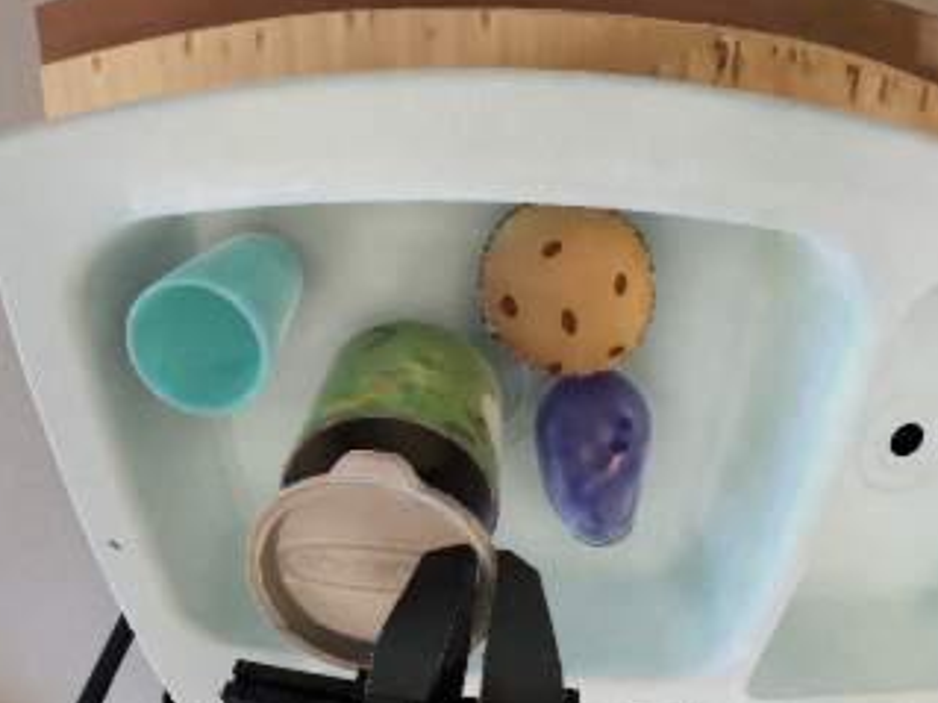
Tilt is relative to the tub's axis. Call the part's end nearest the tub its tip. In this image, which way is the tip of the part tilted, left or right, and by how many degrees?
Right, 3 degrees

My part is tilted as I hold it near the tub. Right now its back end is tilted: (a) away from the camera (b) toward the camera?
b

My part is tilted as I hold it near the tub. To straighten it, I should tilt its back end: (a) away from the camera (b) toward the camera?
a

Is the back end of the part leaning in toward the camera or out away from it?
toward
